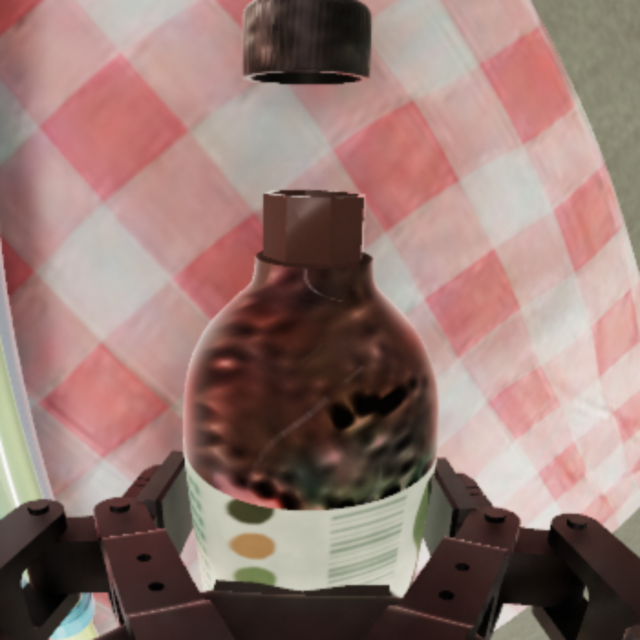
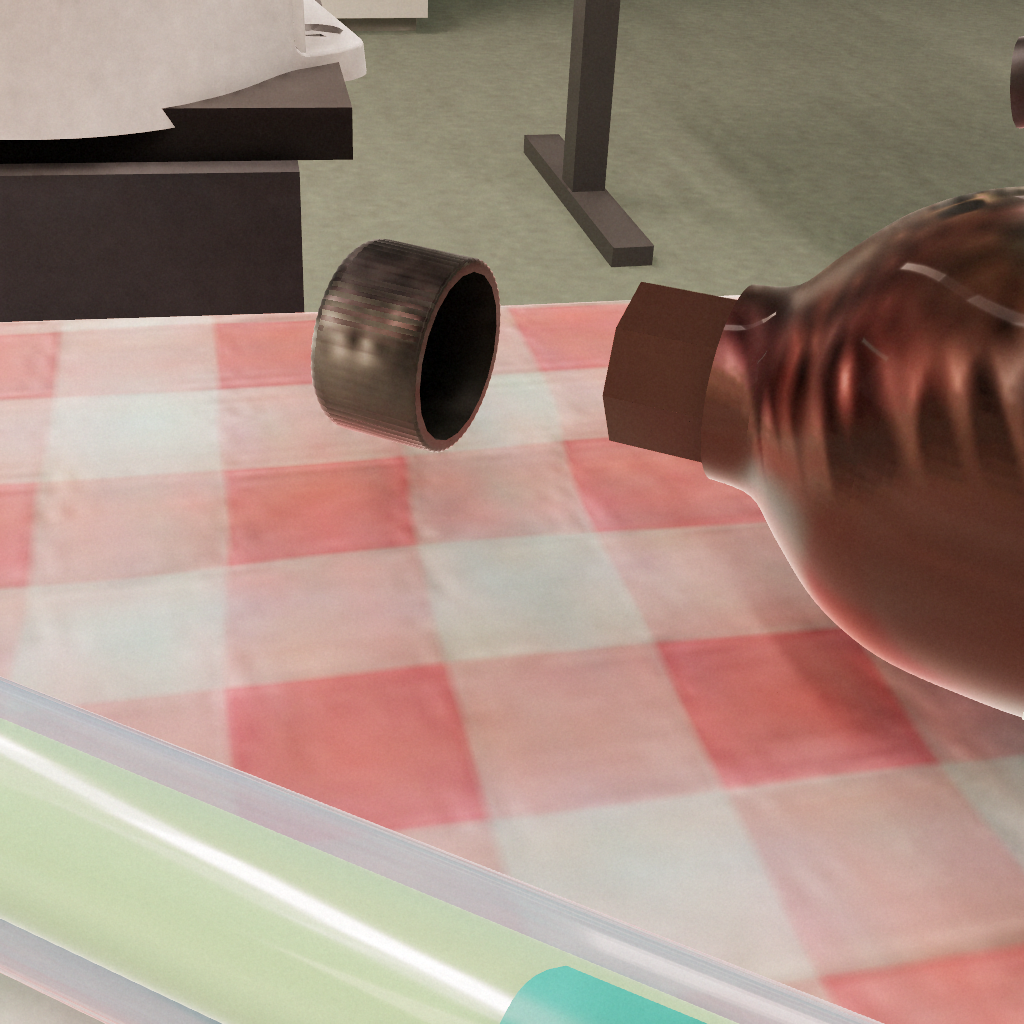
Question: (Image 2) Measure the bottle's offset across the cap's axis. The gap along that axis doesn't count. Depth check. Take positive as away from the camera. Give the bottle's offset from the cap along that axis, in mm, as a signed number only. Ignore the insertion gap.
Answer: -1.0
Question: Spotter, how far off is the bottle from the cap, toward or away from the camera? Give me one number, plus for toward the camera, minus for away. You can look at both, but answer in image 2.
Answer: +1.0 mm
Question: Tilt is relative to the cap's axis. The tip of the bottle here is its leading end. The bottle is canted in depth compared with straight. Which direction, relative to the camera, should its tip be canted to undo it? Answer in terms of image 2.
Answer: Toward the camera
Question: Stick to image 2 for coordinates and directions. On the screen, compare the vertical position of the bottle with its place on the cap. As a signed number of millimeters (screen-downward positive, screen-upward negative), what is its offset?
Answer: -5.0 mm
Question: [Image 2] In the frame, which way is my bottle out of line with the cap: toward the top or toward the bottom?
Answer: top
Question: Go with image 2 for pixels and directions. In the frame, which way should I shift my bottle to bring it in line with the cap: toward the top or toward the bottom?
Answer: bottom
